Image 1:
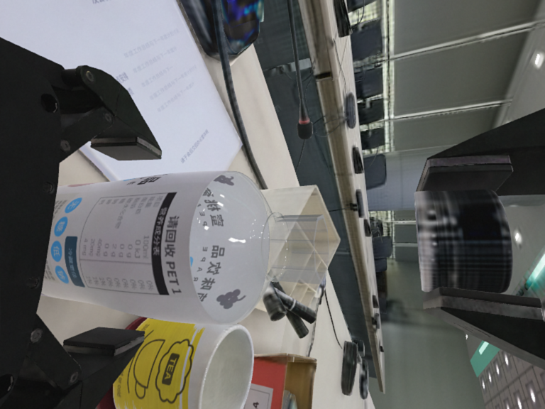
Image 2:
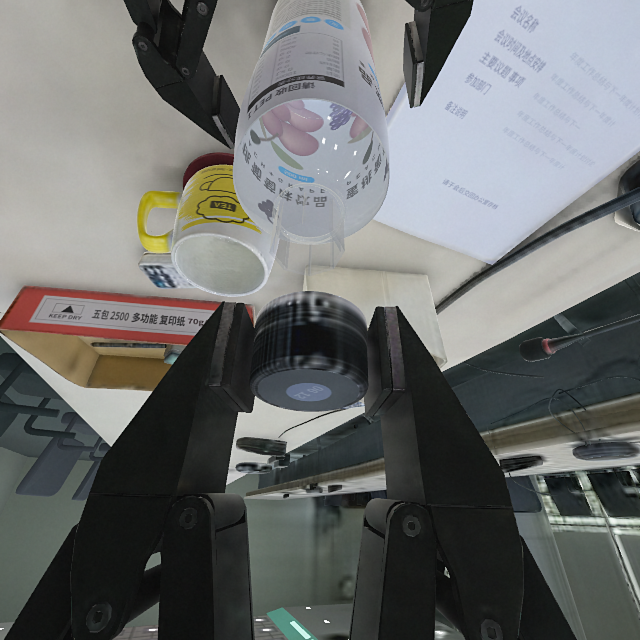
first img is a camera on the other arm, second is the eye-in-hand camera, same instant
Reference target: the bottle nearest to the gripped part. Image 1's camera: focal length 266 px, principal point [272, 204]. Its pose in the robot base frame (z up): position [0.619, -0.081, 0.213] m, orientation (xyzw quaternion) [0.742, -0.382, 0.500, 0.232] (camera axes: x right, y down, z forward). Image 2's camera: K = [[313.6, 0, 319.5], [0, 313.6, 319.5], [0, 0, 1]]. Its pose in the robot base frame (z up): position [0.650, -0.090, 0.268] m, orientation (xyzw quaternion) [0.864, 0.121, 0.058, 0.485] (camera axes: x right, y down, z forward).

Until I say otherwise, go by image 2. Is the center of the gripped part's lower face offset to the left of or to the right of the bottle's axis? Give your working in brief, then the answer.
Leading end at [311, 326], bottle at [306, 252]
Gap along the axis ≈ 32.0 mm
Pushed straight on, it lands at [314, 246]
Its miss has a component of 7.2 px to the right
Scale that way ≈ 2.88 px/mm
Offset = 7.2 / 2.88 = 2.5 mm
Answer: Right
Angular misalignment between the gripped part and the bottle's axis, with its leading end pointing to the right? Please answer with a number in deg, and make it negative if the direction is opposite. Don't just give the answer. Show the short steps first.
Leading end at [311, 326]
20 mm back along its center line: [308, 391]
If it were straight, that would be at [308, 394]
The difference has a component of 0.4 px to the left
At about 3.93 px/mm, that's 0.4 / 3.93 = 0.1 mm
Its rear end leans asin(0.1 / 20) = 0° that way
Answer: 0
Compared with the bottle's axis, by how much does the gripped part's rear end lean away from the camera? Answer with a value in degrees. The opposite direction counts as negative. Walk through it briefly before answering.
Leading end at [311, 326]
20 mm back along its center line: [308, 391]
If it were straight, that would be at [308, 394]
The difference has a component of 2.1 px nearer to the camera
At about 1.28 px/mm, that's 2.1 / 1.28 = 1.6 mm
Its rear end leans asin(1.6 / 20) = 5° that way, so its leading end points further from the camera
Answer: -5
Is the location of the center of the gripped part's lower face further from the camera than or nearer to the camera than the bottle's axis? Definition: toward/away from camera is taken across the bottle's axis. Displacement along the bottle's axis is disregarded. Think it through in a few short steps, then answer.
Image 2: leading end at [311, 326], bottle at [306, 252]
Image 1: leading end at [417, 240], bottle at [322, 248]
Let g be the gap along the axis, d the offset away from image 2's camera, and s the offset to the right in image 2
s ≈ 2.5 mm
In image 2 it looks 21.0 mm out along the axis: 0.72 g + 0.69 d - 0.01 s = 21.0
In image 1 it looks 30.7 mm out along the axis: 0.98 g + 0.21 d + 0.06 s = 30.7
Solving: g = 31.7 mm, d = -2.7 mm
Answer: Nearer
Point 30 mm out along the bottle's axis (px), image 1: [411, 250]
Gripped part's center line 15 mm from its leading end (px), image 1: [474, 240]
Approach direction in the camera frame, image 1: [-0.92, 0.04, 0.39]
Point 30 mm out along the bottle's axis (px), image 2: [302, 325]
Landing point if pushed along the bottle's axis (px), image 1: [320, 239]
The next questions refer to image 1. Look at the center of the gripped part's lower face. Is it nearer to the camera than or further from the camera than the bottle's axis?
Nearer
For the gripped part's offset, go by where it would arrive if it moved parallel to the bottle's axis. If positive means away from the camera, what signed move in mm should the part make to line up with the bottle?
+2.2 mm
